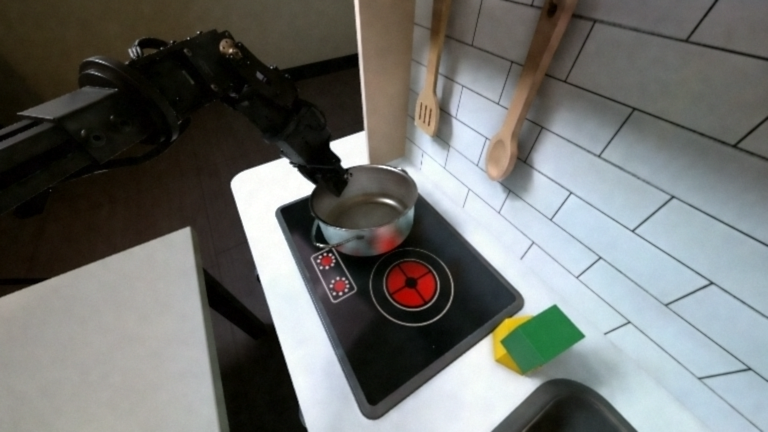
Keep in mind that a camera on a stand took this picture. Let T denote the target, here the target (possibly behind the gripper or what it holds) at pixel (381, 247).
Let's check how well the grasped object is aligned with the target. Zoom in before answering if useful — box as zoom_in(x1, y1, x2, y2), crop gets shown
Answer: zoom_in(160, 2, 590, 432)
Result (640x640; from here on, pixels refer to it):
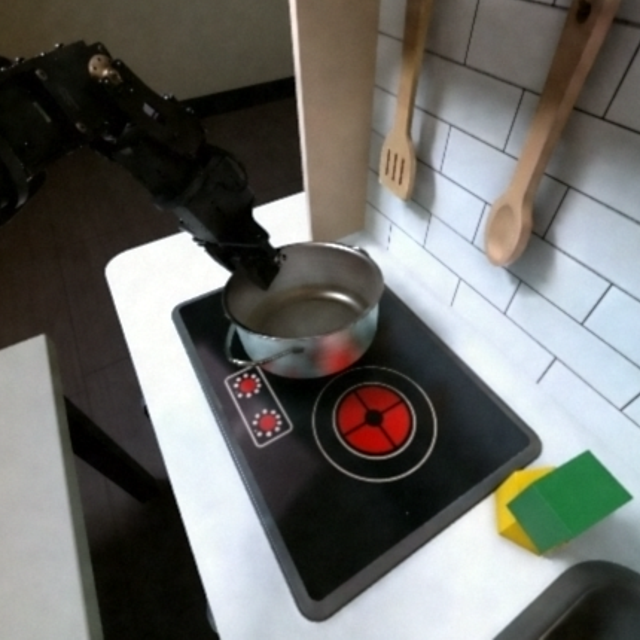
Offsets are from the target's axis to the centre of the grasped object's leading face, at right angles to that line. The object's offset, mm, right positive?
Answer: -14.2 mm
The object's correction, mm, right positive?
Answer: 14.2 mm
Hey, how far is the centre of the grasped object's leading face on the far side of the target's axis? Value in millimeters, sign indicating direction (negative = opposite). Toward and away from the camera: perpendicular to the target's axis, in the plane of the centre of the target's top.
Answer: +26.4
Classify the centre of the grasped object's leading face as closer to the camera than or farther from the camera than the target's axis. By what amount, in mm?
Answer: 26.4 mm farther
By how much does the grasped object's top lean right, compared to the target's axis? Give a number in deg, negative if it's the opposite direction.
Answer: -3
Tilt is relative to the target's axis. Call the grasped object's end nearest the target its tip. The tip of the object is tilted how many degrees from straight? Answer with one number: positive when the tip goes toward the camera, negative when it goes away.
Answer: +8°
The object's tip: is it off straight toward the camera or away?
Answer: Toward, by 8°.
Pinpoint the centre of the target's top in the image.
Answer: [330, 365]
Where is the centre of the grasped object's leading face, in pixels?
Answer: [310, 332]
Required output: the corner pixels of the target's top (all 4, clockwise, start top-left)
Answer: [176, 307], [338, 243], [534, 442], [313, 606]
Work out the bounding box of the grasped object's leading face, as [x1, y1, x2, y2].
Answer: [252, 296, 368, 378]
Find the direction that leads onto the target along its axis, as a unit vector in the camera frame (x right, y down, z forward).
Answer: [0.01, 0.65, 0.76]
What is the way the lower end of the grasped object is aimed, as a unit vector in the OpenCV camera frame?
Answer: [0.08, 0.74, 0.66]
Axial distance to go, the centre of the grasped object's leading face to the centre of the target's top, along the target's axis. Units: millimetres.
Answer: 11.4 mm
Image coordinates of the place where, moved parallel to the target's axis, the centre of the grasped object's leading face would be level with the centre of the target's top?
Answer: [311, 341]
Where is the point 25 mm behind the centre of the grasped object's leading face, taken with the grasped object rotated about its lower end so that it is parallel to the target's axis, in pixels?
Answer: [308, 313]
